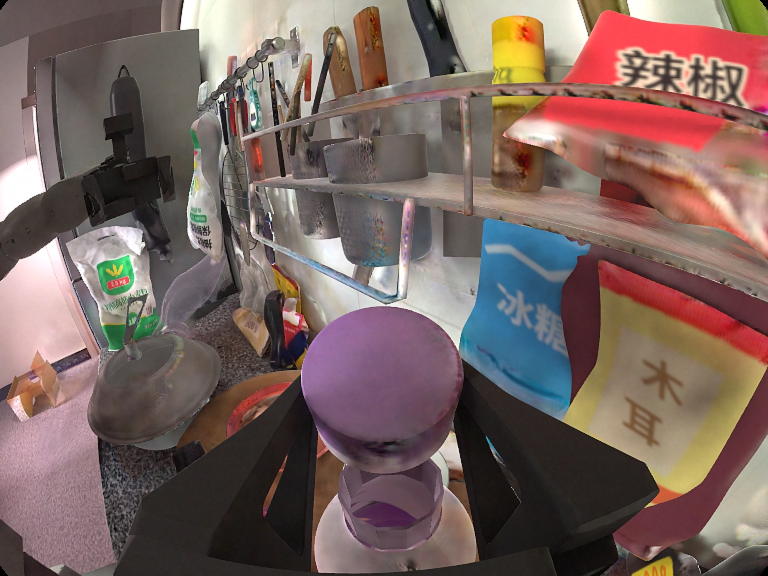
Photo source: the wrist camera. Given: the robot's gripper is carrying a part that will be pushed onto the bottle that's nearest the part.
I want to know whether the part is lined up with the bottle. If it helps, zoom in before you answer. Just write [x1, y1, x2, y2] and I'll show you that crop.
[210, 216, 570, 576]
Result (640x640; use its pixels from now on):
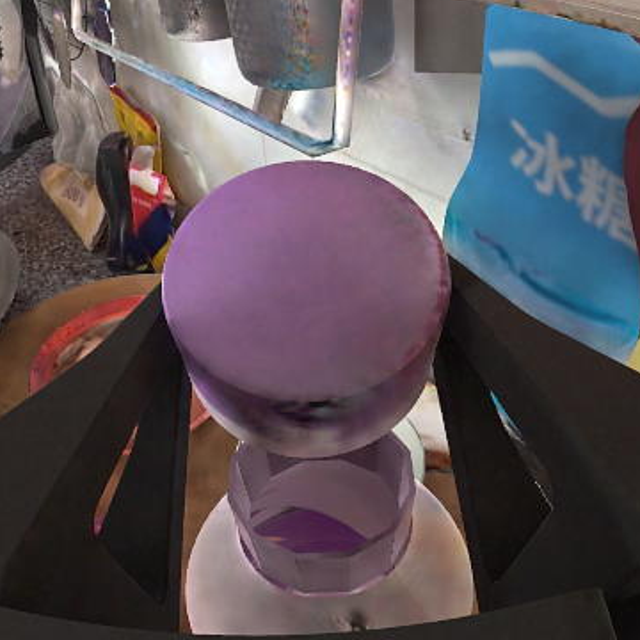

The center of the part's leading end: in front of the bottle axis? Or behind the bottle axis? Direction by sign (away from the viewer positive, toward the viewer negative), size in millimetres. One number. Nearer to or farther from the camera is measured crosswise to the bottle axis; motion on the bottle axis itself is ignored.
12

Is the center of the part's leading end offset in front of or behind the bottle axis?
behind

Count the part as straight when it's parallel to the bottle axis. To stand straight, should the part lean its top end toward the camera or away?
away

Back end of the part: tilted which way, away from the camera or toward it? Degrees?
Toward the camera, 18°

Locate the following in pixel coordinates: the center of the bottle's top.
(320,476)

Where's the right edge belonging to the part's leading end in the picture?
(431,325)

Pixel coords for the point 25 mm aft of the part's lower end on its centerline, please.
(305,273)

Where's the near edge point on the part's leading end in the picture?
(319,458)

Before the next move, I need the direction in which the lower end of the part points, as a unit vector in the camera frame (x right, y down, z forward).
[0.02, 0.72, 0.70]

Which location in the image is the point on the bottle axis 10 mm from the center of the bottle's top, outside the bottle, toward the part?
(318,454)

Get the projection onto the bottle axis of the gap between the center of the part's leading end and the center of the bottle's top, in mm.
35 mm

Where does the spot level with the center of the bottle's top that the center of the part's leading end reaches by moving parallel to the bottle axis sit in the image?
(317,434)

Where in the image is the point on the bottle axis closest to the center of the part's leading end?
(312,386)

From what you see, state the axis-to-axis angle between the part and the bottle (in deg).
18 degrees
